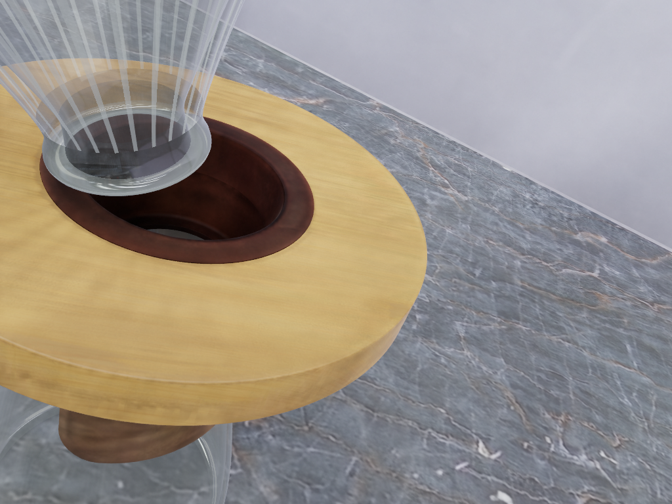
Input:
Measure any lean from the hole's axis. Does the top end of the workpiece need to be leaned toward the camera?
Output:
No
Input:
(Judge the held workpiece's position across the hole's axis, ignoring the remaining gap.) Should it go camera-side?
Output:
No.
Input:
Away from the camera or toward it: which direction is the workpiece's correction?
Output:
Away from the camera.
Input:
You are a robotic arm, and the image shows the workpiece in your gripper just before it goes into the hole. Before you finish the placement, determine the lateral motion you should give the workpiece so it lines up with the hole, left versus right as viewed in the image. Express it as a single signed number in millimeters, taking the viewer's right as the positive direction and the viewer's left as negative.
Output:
+12.6 mm
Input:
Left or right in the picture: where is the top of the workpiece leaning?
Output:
Left
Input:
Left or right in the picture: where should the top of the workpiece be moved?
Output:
Right
